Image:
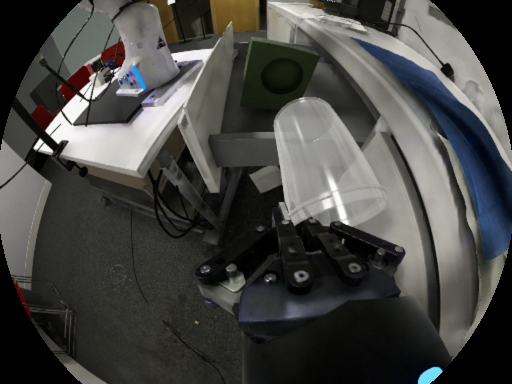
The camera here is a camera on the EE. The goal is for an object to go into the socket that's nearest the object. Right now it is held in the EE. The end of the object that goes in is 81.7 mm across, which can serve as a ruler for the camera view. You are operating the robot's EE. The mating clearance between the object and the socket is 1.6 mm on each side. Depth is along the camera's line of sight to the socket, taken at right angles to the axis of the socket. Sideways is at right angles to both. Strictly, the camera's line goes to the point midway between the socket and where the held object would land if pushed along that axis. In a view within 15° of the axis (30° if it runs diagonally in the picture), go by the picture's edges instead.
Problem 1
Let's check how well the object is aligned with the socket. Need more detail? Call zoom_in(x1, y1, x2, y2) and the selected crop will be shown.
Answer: zoom_in(140, 0, 450, 310)
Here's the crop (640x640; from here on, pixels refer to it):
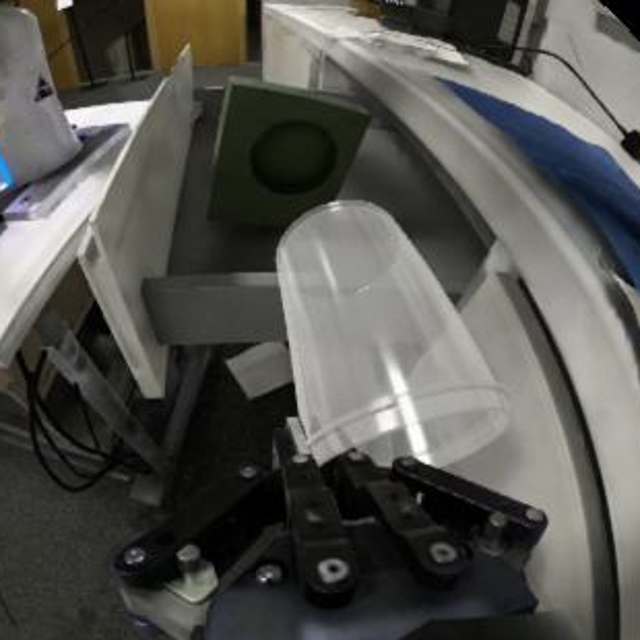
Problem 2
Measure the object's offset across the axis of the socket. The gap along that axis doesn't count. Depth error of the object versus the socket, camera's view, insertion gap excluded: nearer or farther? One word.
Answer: nearer
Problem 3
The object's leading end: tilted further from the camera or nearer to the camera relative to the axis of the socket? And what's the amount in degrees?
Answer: 0°
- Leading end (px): [339, 252]
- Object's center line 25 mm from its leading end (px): [351, 280]
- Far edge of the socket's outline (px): [310, 190]
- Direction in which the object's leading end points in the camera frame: [-0.11, -0.88, 0.46]
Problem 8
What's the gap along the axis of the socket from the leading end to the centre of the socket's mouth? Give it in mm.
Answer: Unclear at this size: probably 138 to 176 mm. A closer look would settle it.
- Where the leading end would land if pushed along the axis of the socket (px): [287, 144]
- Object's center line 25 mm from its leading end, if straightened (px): [351, 281]
